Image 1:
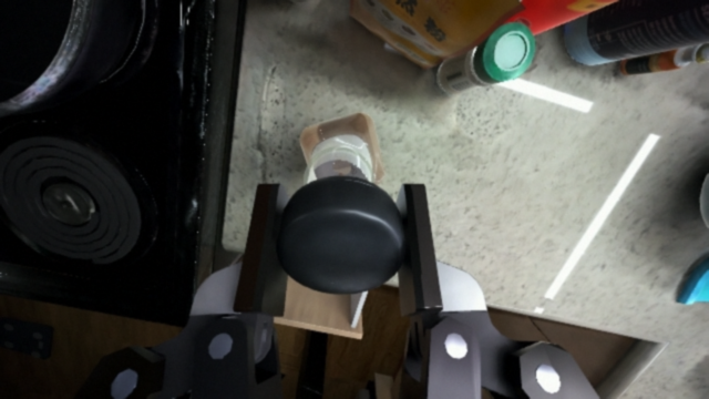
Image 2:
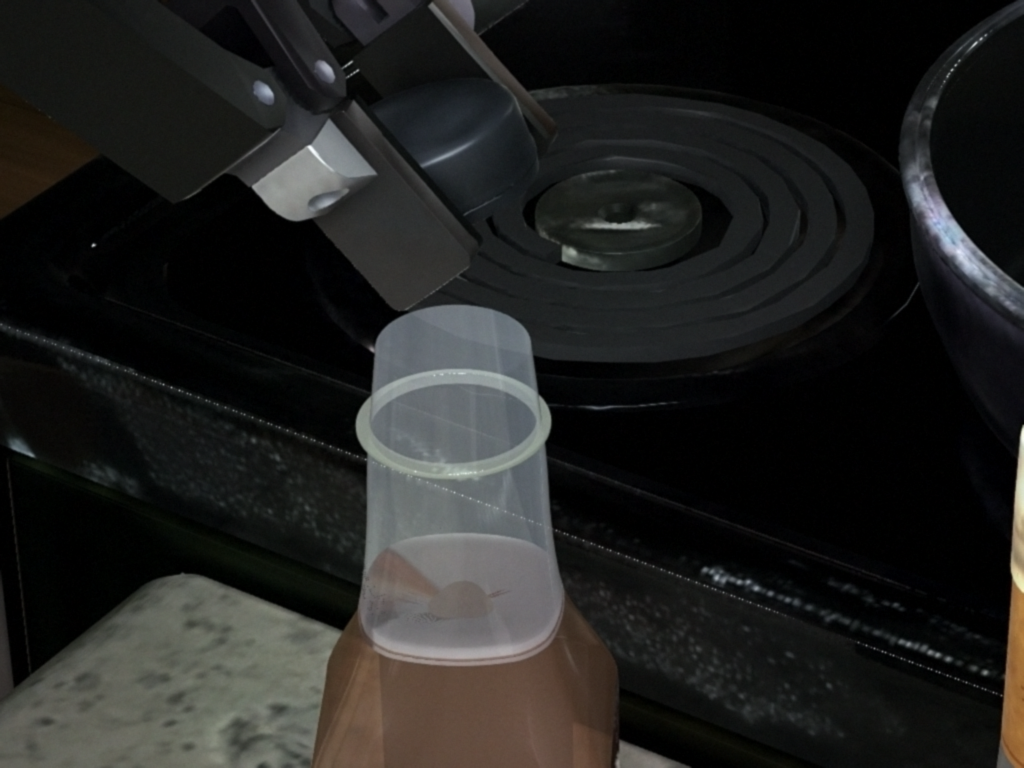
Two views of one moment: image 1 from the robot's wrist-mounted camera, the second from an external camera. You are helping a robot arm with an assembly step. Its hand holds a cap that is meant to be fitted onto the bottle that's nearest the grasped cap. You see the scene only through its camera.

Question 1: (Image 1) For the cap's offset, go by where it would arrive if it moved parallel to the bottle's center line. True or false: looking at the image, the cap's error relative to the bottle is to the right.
True

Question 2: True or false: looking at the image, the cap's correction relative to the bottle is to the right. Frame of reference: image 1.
False

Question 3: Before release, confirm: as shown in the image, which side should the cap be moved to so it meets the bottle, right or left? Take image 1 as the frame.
Left

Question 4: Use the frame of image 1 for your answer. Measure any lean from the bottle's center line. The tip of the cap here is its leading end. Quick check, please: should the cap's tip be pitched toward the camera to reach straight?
No

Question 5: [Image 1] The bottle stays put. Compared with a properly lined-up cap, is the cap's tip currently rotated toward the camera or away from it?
The tip is rotated 17.2° toward the camera.
